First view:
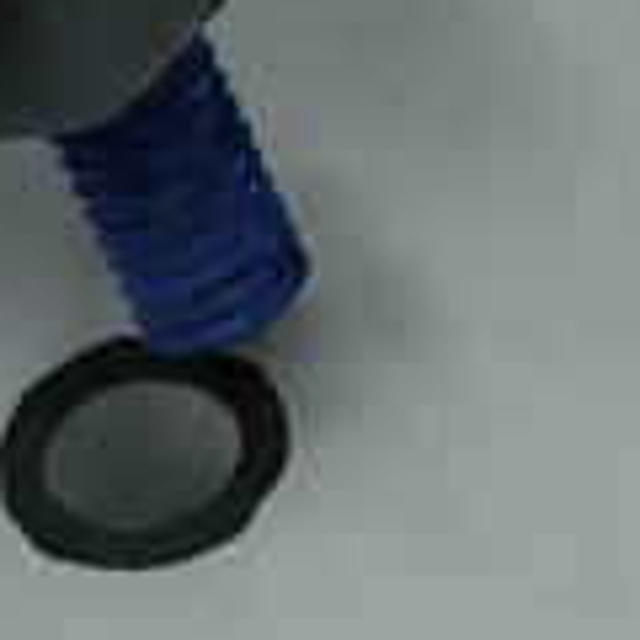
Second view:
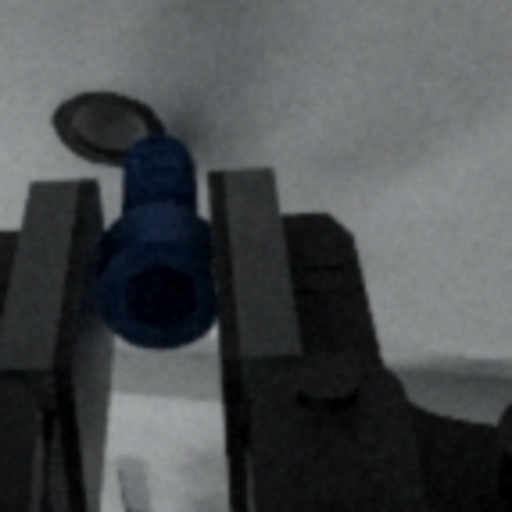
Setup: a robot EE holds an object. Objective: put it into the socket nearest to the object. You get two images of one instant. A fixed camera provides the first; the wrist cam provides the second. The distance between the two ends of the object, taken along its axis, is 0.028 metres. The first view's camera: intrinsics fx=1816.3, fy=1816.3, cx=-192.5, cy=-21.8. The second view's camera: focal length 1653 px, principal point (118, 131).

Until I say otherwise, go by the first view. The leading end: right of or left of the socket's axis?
right
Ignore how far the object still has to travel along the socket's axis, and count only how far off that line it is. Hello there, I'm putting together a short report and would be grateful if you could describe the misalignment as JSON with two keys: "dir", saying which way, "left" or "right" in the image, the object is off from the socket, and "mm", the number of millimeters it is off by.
{"dir": "right", "mm": 5}
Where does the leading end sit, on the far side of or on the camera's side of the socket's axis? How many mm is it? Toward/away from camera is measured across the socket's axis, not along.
far side, 4 mm
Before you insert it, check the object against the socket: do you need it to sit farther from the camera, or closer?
Closer
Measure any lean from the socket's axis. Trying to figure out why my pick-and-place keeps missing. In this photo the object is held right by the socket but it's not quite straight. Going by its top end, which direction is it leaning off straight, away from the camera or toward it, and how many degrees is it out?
Away from the camera, 21°
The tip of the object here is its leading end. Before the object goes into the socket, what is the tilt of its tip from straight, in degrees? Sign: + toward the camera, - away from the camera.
+21°
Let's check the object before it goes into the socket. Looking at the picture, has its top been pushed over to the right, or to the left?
Left
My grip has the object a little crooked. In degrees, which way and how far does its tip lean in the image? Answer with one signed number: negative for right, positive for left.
-11°
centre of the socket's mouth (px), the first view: (138, 445)
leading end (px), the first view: (227, 304)
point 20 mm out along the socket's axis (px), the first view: (42, 107)
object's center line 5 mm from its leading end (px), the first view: (181, 208)
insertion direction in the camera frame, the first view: [0.28, 0.78, 0.55]
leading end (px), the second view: (159, 167)
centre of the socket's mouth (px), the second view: (109, 130)
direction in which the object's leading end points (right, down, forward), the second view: [0.03, -0.43, 0.90]
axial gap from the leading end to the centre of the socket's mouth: 3 mm
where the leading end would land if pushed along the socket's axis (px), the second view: (163, 144)
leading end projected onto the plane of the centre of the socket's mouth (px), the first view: (239, 357)
